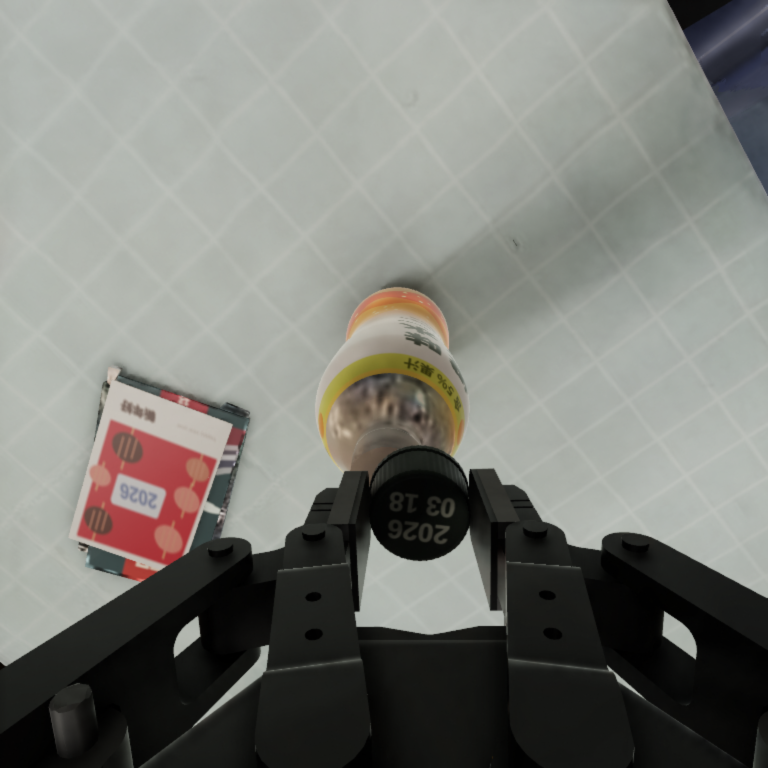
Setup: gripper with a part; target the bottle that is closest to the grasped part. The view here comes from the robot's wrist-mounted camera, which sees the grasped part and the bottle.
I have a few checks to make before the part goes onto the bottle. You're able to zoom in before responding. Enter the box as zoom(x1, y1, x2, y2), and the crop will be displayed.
zoom(250, 350, 510, 610)
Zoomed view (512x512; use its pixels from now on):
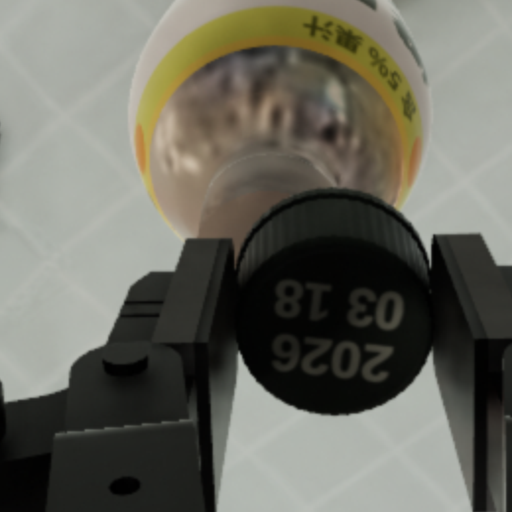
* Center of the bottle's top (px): (269, 257)
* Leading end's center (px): (332, 276)
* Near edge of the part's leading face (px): (334, 186)
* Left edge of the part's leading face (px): (235, 275)
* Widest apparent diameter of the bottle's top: 148 px
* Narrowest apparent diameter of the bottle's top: 130 px
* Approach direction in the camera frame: [0.04, -0.33, 0.94]
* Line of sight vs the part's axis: 27.3°
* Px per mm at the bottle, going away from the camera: 5.3
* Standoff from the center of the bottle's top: 11 mm
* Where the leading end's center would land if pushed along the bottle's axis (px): (330, 242)

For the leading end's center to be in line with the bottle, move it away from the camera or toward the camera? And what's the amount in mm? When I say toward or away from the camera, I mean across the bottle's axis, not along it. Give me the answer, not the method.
3 mm away

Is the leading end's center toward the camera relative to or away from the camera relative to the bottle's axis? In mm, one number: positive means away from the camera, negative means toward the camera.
-3

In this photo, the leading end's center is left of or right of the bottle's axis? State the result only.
Right

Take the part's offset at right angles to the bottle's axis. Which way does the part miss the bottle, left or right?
right

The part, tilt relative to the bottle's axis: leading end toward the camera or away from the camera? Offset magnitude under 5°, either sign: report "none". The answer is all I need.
none

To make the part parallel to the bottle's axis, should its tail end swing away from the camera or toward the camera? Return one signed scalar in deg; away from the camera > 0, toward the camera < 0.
3.4

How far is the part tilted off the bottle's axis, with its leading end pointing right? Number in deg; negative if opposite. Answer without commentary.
0.1
